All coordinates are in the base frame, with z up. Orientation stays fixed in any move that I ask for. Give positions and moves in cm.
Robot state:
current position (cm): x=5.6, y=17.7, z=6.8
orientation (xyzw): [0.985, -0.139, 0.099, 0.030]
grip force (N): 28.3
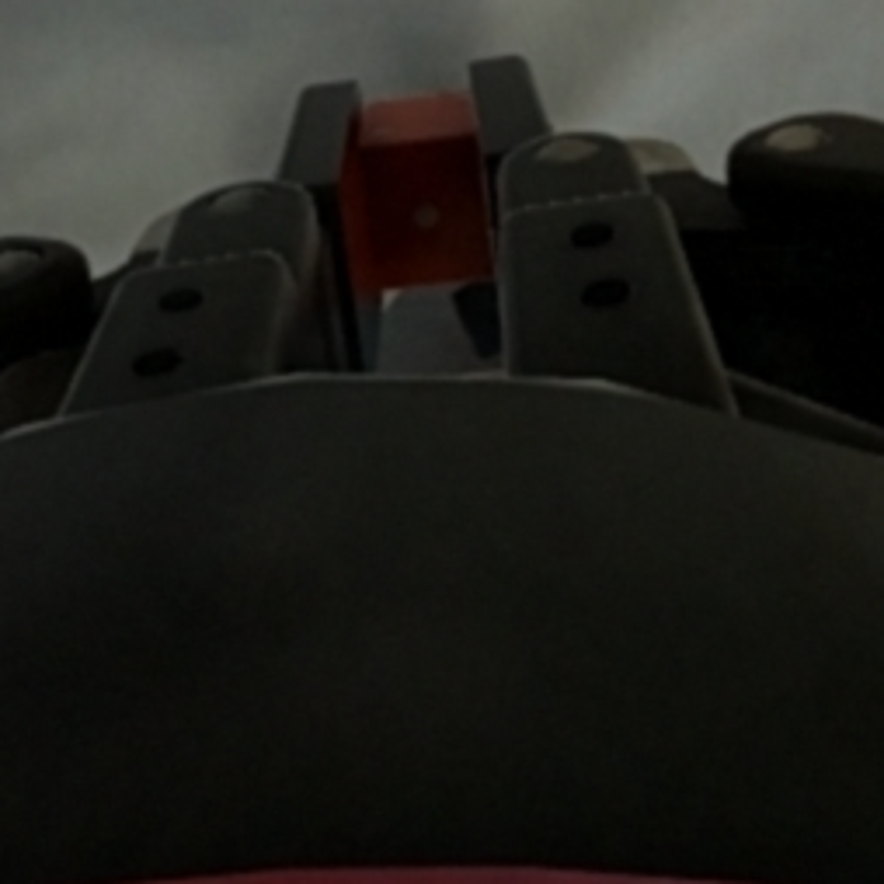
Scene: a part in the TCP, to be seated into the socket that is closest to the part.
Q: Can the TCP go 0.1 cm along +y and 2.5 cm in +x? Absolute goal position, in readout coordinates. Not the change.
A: x=8.1, y=17.8, z=6.8
